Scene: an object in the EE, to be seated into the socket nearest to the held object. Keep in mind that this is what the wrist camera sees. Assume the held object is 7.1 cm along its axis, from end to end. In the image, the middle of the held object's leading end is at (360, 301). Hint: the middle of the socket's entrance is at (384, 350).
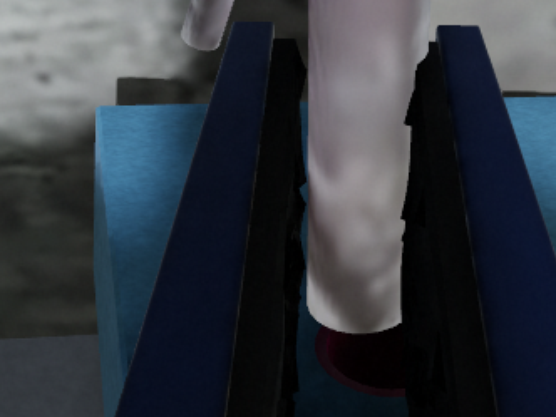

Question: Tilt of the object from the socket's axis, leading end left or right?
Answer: Right
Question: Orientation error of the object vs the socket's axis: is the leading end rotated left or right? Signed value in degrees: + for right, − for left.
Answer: 5
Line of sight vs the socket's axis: 51°
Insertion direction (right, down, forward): [-0.07, 0.92, 0.39]
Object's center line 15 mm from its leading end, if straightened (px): (379, 167)
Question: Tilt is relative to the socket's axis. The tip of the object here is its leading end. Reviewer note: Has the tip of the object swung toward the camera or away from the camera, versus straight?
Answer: The tip has swung 2° away from the camera.
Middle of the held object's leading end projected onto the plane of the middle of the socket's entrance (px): (354, 346)
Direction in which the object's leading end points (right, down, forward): [0.02, 0.91, 0.40]
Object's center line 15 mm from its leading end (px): (364, 168)
